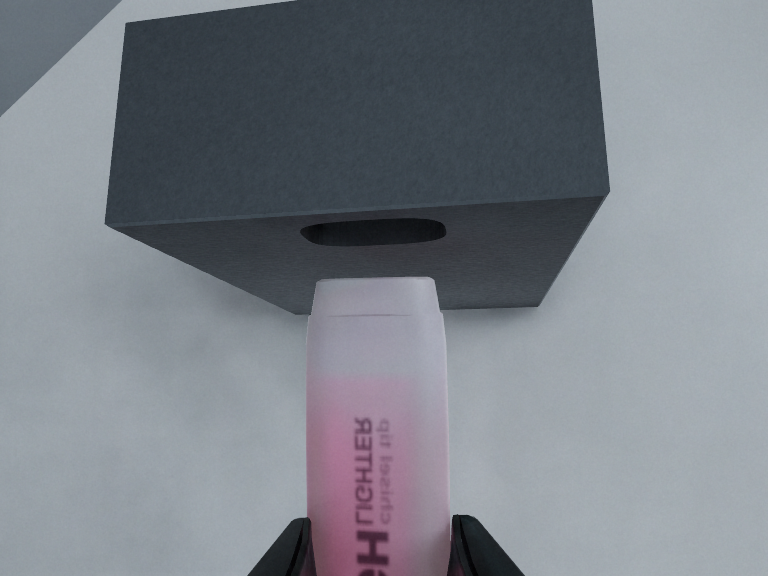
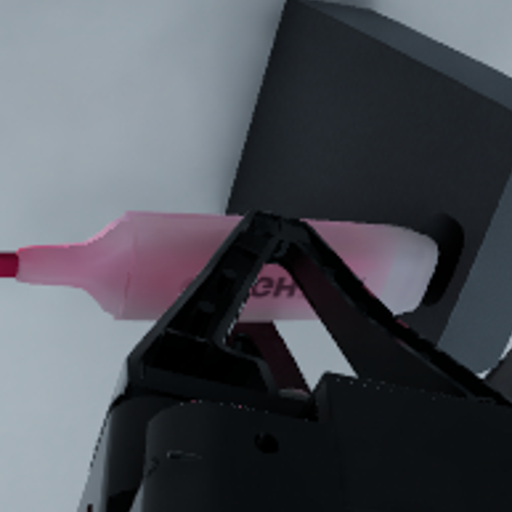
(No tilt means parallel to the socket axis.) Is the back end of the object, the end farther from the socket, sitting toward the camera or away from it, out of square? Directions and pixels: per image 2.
Away from it

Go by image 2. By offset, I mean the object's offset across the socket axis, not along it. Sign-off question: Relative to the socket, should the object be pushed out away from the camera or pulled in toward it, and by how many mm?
Out away from the camera, 2.1 mm

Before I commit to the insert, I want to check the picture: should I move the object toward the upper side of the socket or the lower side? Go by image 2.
Move it toward the upper side in the picture.

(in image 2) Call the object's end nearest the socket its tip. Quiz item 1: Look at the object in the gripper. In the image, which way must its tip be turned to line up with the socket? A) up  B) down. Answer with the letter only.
A

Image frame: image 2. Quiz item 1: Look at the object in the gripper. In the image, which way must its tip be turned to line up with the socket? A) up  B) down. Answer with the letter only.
A
